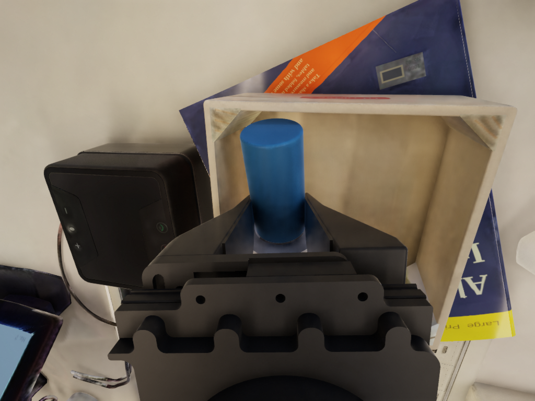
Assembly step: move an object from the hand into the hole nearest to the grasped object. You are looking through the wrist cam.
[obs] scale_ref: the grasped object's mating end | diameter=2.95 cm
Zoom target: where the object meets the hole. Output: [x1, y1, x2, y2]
[220, 140, 410, 330]
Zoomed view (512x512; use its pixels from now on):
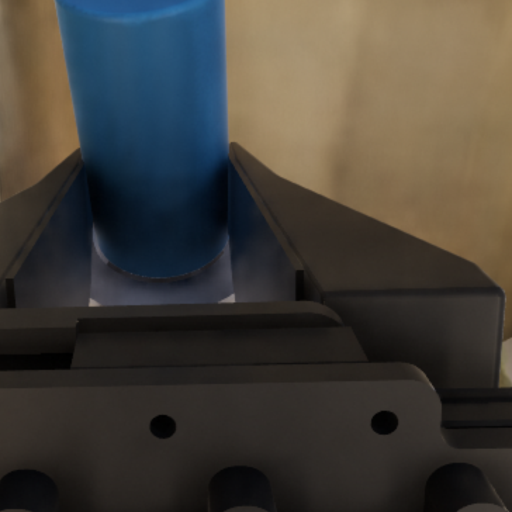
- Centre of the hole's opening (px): (161, 228)
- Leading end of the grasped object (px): (163, 230)
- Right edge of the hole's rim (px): (231, 220)
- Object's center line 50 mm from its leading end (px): (142, 27)
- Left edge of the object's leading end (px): (96, 237)
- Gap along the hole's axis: 2.4 mm
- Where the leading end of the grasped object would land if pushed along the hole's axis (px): (164, 238)
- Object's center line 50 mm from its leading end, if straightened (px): (142, 37)
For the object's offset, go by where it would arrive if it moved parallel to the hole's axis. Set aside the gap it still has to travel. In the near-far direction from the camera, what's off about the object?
It's too near the camera.
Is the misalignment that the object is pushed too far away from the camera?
No
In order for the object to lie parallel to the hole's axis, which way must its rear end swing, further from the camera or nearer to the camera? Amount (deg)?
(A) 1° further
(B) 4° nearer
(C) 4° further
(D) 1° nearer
B
